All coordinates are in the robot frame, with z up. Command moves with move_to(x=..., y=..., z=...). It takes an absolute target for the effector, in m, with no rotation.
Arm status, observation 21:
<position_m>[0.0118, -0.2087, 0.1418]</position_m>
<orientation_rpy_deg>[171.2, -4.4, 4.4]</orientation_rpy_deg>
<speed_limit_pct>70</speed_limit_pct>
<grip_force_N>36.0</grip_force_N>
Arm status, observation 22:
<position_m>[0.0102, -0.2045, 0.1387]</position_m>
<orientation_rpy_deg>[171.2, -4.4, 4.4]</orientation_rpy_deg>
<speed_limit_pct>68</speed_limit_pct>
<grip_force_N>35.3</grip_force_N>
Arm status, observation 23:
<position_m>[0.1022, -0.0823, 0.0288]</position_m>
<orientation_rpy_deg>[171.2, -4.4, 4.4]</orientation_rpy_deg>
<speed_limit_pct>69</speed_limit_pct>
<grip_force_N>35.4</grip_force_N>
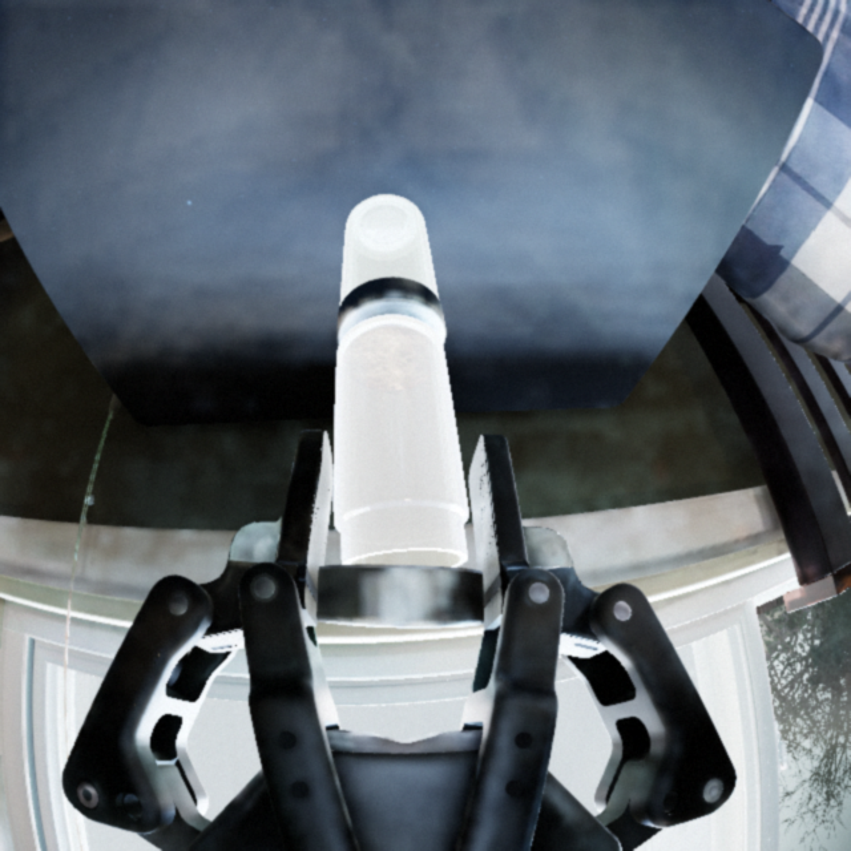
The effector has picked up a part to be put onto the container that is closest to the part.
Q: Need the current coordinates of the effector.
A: [0.1022, -0.0823, 0.0288]

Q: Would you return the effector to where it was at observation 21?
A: move_to(x=0.0118, y=-0.2087, z=0.1418)
